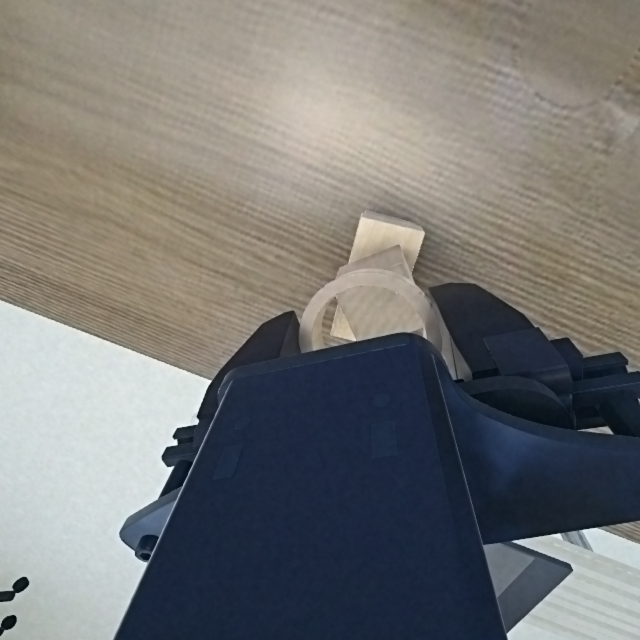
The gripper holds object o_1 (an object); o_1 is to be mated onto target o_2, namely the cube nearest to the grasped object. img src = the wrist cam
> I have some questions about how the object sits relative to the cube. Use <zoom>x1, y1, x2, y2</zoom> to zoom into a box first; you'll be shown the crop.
<zoom>260, 190, 520, 450</zoom>
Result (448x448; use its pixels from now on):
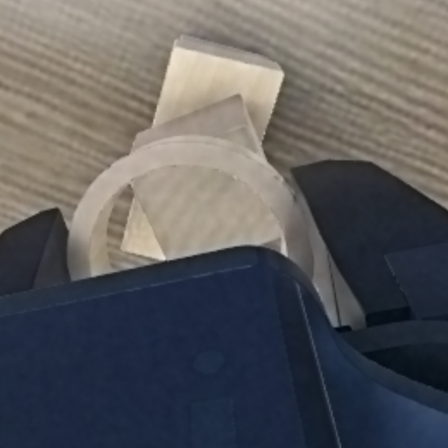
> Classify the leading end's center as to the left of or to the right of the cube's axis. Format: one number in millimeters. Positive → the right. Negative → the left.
-3.2
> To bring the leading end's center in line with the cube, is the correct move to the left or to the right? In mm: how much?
right, 3.2 mm
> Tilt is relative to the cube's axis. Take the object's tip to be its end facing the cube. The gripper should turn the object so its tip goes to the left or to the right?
So the tip goes to the left.
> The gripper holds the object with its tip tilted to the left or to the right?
The tip is tilted to the right.
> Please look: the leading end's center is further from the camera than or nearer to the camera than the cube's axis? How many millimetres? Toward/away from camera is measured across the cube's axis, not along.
nearer, 1.7 mm
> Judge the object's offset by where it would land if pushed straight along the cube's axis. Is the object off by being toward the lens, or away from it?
Toward the lens, 1.7 mm.
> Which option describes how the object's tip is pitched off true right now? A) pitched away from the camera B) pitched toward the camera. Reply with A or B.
A
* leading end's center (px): (191, 243)
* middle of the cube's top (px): (207, 202)
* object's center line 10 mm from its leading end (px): (188, 255)
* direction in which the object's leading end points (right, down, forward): [0.20, -0.19, 0.96]
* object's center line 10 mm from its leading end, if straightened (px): (191, 266)
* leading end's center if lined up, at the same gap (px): (208, 251)
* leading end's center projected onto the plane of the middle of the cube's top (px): (193, 195)
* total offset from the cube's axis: 3.6 mm
